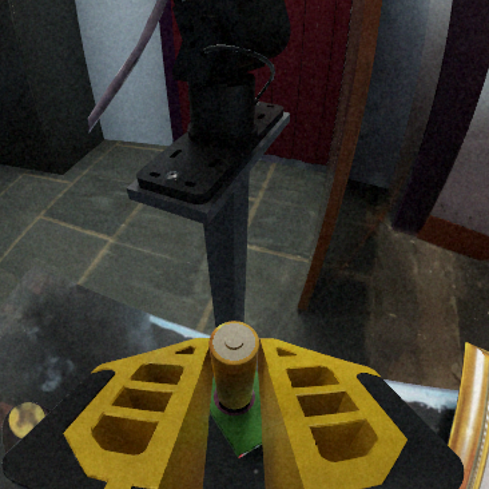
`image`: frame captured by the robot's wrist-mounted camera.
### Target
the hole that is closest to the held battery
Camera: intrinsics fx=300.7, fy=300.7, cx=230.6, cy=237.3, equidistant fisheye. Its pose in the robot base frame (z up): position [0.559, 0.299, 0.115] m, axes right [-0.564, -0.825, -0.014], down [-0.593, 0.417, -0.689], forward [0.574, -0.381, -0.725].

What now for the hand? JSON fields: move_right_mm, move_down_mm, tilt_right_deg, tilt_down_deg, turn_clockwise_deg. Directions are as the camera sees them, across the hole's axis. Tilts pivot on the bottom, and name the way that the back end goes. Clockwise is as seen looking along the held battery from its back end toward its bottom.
{"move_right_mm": -0.2, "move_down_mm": 0.1, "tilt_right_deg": 0, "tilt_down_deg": 4, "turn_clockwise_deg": 0}
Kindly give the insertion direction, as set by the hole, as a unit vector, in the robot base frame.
[0.00, 0.00, -1.00]
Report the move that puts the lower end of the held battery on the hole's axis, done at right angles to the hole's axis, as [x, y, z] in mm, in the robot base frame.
[0.1, 0.2, 0.0]
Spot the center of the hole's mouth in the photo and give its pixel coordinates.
(234, 396)
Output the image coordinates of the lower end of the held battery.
(234, 393)
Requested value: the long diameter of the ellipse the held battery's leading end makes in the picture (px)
34 px
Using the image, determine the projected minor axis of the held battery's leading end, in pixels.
31 px
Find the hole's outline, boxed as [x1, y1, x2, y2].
[216, 380, 251, 412]
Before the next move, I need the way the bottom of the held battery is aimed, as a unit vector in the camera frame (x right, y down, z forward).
[0.01, 0.73, 0.68]
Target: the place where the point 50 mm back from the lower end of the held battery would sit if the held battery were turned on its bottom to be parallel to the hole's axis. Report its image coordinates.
(234, 350)
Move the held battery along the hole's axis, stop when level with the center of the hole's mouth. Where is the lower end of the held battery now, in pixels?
(234, 396)
